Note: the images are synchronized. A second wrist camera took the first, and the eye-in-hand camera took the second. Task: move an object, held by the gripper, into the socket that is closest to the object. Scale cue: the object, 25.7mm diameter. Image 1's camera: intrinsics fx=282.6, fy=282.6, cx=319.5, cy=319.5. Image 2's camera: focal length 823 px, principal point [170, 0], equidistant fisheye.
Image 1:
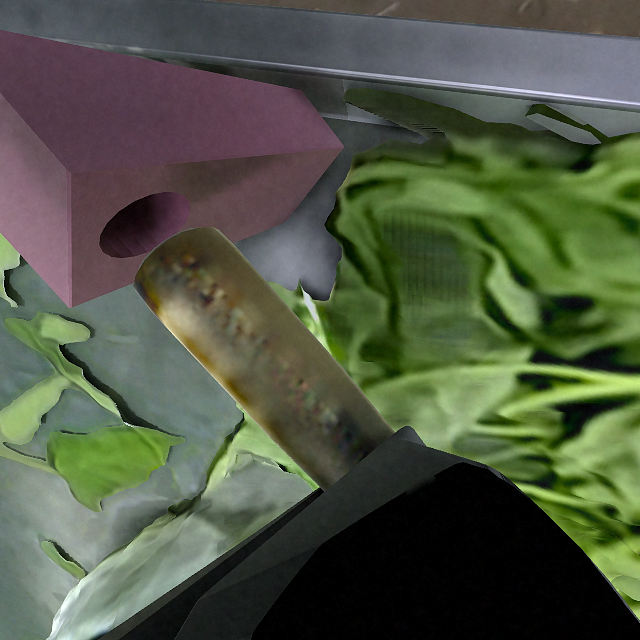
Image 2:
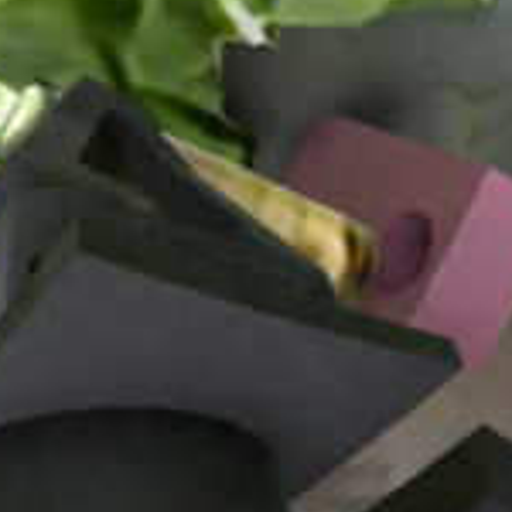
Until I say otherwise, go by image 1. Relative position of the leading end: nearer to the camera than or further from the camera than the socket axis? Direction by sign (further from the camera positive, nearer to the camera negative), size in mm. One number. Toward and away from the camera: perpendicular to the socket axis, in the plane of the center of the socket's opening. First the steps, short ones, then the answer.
Image 1: leading end at [175, 255], socket at [149, 227]
Image 2: leading end at [354, 271], socket at [400, 252]
Let g be the gap along the axis, d the offset away from image 1's camera, and s the offset to the right in image 1
s ≈ 0.3 mm
In image 1 it looks 8.1 mm out along the axis: 0.89 g + 0.46 d = 8.1
In image 2 it looks 10.2 mm across the axis (down is positive): -0.87 d + 0.5 s = 10.2
Solving: g = 15.1 mm, d = -11.6 mm
So: -11.6
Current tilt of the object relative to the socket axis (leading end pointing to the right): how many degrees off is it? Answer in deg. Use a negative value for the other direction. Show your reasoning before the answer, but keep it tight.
Leading end at [175, 255]
50 mm back along its center line: [305, 399]
If it were straight, that would be at [301, 403]
The difference has a component of 5.4 px to the right
At about 3.84 px/mm, that's 5.4 / 3.84 = 1.4 mm
Its rear end leans asin(1.4 / 50) = 2° that way, so its leading end points to the left
So: -2
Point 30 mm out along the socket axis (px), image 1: [218, 307]
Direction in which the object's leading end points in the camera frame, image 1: [-0.65, -0.75, -0.09]
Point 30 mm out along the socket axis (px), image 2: [320, 214]
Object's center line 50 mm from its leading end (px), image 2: [199, 202]
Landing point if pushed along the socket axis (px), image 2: [394, 289]
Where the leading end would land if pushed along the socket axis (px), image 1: [133, 207]
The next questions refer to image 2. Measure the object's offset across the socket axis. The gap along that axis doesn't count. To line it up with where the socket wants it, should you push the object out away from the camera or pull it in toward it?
Push out
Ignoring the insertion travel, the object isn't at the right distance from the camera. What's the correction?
Move it farther from the camera.
